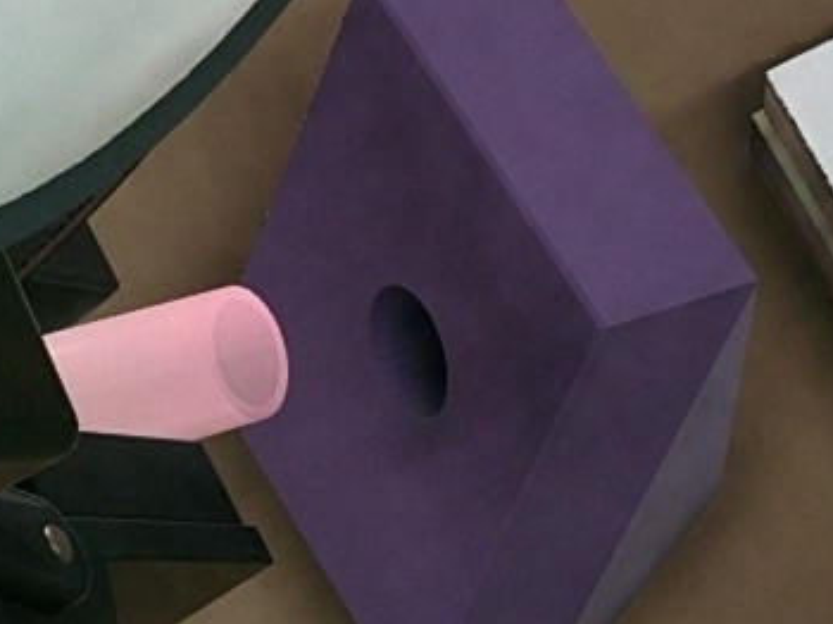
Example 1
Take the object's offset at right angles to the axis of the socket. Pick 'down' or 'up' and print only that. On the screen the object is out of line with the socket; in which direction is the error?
up
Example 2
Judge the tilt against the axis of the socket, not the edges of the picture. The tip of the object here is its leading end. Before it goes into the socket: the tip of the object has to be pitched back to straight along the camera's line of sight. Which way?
Toward the lens
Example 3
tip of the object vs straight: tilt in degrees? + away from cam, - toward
+6.8°
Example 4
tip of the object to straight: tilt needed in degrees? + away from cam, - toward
-6.8°
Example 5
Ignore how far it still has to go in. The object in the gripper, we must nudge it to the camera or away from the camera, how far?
Away from the camera, 8.2 mm.
